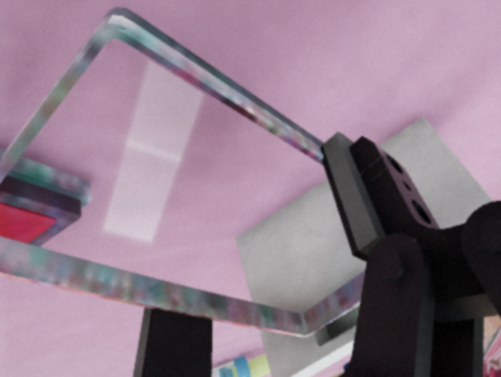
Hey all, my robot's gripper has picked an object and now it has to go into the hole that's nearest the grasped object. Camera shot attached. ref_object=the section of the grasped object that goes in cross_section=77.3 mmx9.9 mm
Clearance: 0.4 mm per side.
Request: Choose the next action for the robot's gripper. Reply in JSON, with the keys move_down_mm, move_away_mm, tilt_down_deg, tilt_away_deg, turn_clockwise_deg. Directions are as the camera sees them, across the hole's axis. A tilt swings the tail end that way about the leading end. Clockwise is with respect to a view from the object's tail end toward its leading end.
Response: {"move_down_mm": 0.4, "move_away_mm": -3.2, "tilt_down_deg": -1, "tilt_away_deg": -17, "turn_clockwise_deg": -1}
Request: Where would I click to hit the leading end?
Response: (369, 283)
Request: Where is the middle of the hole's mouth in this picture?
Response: (386, 292)
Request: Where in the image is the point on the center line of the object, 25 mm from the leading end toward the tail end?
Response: (332, 266)
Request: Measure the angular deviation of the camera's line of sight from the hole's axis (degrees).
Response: 17
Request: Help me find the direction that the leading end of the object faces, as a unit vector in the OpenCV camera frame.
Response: [0.63, 0.49, 0.61]
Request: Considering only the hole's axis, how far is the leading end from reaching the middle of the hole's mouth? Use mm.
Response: 16 mm
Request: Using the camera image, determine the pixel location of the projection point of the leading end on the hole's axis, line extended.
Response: (376, 287)
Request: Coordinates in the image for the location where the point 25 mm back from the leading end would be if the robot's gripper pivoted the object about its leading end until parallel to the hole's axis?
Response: (348, 272)
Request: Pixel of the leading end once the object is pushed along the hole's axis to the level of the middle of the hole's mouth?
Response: (380, 288)
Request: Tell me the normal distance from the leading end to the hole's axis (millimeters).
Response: 3
